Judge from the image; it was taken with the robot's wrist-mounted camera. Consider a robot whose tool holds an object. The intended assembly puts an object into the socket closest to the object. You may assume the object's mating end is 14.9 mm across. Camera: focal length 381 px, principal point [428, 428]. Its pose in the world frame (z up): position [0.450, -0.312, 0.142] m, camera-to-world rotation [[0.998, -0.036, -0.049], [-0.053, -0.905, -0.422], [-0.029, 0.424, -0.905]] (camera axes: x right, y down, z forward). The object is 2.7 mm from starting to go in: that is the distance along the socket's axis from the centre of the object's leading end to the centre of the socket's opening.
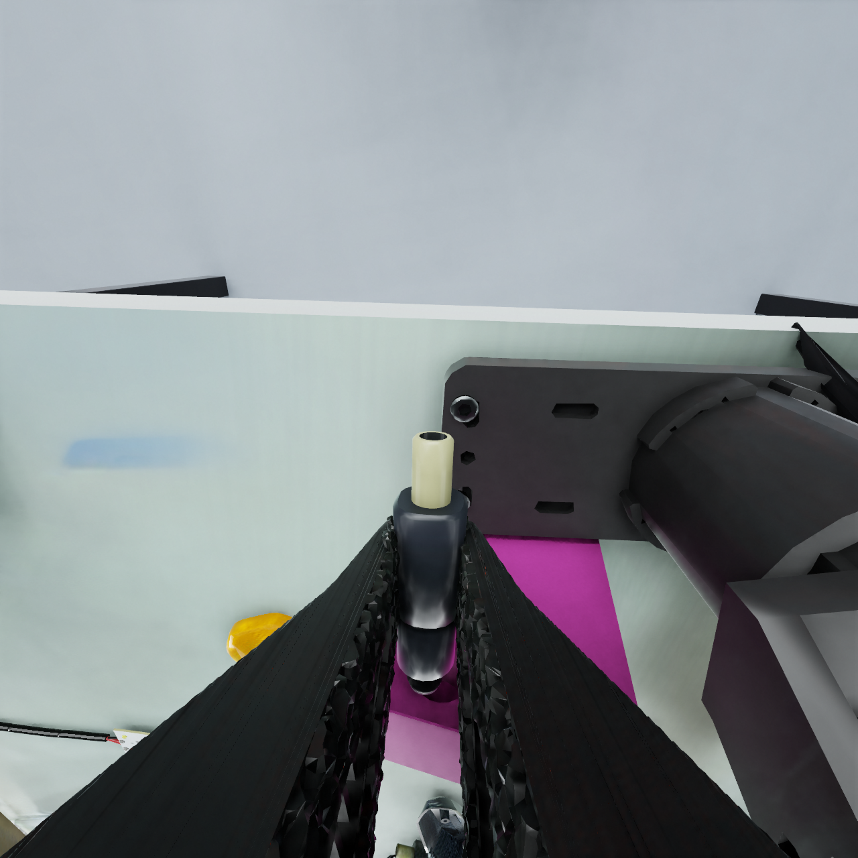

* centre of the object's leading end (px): [424, 681]
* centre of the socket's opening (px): [440, 671]
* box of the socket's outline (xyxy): [412, 645, 470, 702]
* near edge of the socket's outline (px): [439, 703]
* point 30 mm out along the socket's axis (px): [447, 593]
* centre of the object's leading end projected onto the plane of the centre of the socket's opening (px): [424, 687]
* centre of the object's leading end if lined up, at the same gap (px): [441, 665]
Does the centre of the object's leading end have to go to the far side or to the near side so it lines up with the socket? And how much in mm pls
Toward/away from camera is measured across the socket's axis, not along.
far side, 5 mm
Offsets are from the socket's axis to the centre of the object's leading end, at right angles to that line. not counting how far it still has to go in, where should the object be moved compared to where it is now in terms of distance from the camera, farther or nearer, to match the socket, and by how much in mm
farther, 5 mm
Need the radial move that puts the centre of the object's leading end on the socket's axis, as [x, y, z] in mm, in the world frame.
[4.4, -0.4, -4.3]
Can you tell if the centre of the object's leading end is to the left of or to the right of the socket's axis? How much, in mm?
left, 4 mm
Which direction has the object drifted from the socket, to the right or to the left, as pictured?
It has drifted to the left.
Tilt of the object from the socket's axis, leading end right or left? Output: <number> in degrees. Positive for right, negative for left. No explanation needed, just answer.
1.3
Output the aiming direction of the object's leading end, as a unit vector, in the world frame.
[-0.08, -0.98, 0.16]
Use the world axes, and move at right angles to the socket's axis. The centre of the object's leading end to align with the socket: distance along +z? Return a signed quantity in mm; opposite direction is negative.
-4
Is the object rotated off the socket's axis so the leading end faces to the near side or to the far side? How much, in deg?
near side, 9.1 degrees
